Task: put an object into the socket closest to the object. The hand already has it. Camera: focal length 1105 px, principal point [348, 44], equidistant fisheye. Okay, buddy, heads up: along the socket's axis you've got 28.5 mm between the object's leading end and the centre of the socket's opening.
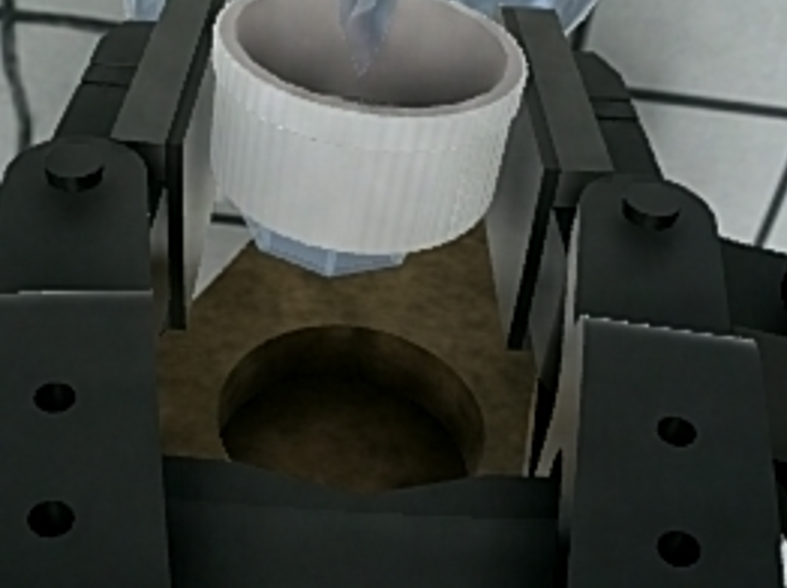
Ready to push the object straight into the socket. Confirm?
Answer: No. Swing the object's rear end 4 degrees to the near side, pivoting on its leading end. Move the object 5 mm right and 10 mm to the near side. Then guide it straight in.
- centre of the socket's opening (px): [352, 418]
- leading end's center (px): [351, 174]
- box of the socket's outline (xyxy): [217, 325, 484, 527]
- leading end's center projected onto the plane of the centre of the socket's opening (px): [320, 354]
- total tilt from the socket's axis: 4 degrees
